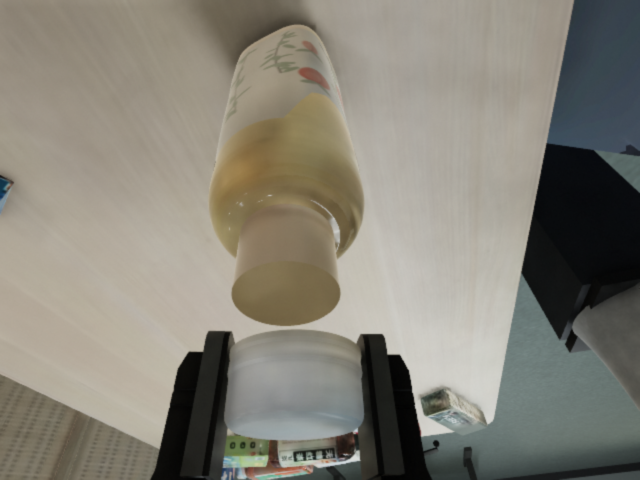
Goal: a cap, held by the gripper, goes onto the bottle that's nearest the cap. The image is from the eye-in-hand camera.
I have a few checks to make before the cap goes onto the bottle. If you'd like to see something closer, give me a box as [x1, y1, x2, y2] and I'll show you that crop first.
[140, 170, 440, 470]
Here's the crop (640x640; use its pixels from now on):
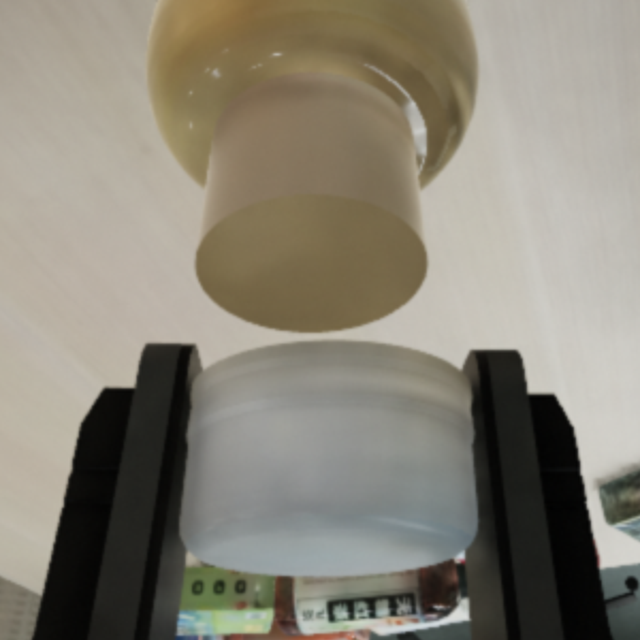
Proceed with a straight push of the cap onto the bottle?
No. Tilt the cap's back end 8° closer to the camera, pivoting on its leading end. Move the cap 3 mm left and 10 mm closer to the camera. Then slide it straight on.
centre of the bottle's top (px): (312,270)
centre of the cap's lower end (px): (332,395)
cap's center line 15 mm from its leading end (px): (330,504)
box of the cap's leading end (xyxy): [190, 338, 471, 438]
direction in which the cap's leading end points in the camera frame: [-0.03, -0.80, 0.60]
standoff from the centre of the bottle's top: 15 mm
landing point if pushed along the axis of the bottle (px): (331,307)
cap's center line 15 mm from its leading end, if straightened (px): (333,499)
